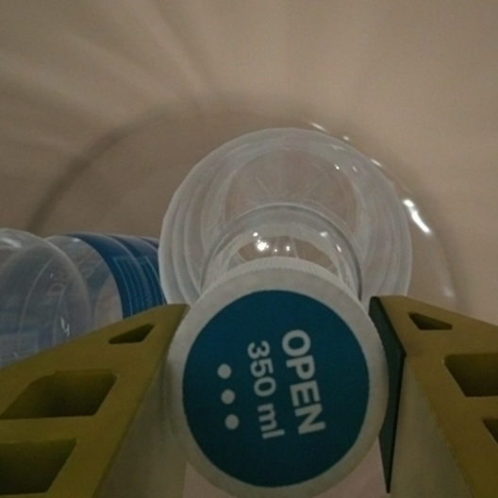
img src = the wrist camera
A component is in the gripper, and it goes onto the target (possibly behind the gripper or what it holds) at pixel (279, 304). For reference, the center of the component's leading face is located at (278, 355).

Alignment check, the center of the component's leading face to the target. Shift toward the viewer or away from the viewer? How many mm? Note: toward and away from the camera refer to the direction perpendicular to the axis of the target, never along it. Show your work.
Leading end at (278, 355), target at (279, 304)
Gap along the axis ≈ 3.2 mm
Pushed straight on, it lands at (279, 348)
Its miss has a component of 43.5 px away from the viewer
Scale that way ≈ 6.23 px/mm
Offset = 43.5 / 6.23 = 7.0 mm
Answer: toward, 7.0 mm
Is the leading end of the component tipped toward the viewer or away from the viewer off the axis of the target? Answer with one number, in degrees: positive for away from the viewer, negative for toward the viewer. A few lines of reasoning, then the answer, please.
If it were straight, the component would be seen about 19° from end-on
It's seen about 15° from end-on
Its tail end leans 19 - 15 = 4° toward the viewer, so its leading end points away from the viewer
Answer: 4
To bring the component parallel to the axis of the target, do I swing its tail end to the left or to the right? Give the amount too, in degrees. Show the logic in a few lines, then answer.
Leading end at (278, 355)
10 mm back along its center line: (277, 375)
If it were straight, that would be at (275, 381)
The difference has a component of 0.7 px to the right
At about 7.22 px/mm, that's 0.7 / 7.22 = 0.1 mm
Its tail end leans asin(0.1 / 10) = 1° that way, so its leading end points to the left
Answer: left, 1 degree
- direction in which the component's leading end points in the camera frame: [-0.03, 0.13, 0.99]
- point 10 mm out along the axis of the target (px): (277, 323)
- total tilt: 5 degrees
